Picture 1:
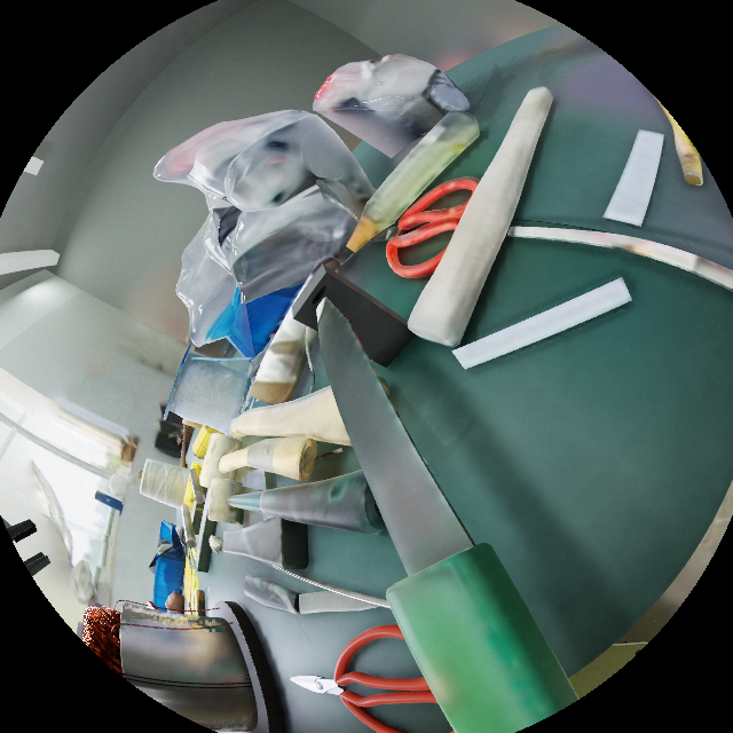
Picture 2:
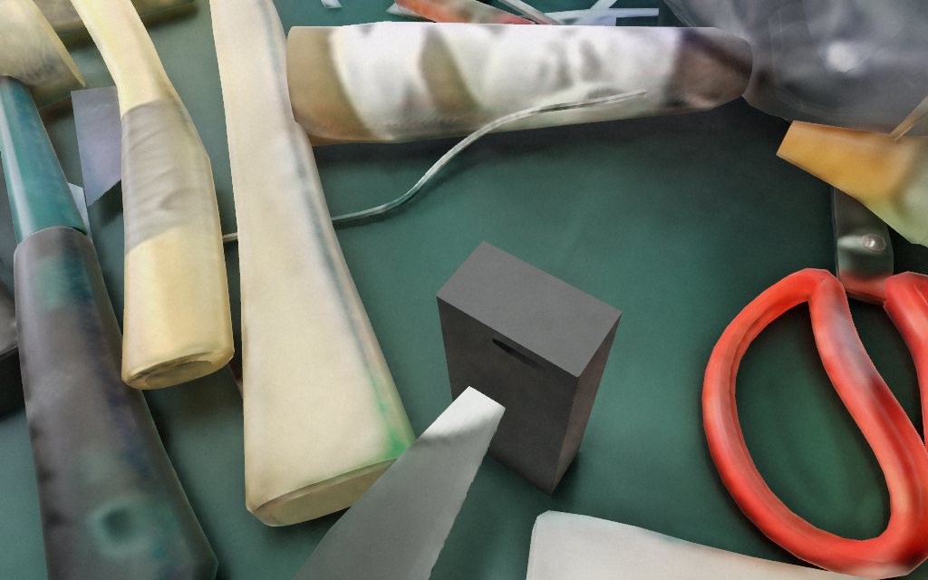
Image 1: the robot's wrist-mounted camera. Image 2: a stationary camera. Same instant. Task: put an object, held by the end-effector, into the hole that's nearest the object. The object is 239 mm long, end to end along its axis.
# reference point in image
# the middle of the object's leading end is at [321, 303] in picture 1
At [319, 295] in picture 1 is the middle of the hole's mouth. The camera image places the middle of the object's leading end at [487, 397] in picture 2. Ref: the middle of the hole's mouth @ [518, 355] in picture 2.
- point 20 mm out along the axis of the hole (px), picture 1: [323, 311]
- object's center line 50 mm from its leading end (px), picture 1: [349, 358]
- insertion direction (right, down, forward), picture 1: [-0.25, -0.61, 0.75]
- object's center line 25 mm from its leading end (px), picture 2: [411, 517]
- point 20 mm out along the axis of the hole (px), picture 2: [458, 436]
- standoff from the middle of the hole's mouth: 10.7 mm
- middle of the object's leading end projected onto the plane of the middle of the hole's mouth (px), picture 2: [518, 355]
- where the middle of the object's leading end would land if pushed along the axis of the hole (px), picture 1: [319, 295]
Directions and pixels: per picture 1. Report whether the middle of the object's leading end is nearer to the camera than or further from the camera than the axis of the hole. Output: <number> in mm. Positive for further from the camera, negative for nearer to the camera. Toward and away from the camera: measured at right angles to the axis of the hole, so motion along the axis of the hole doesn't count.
0.0
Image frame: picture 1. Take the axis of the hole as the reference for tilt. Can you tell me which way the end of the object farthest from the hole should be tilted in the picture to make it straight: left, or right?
Left
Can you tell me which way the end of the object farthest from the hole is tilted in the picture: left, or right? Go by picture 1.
Right
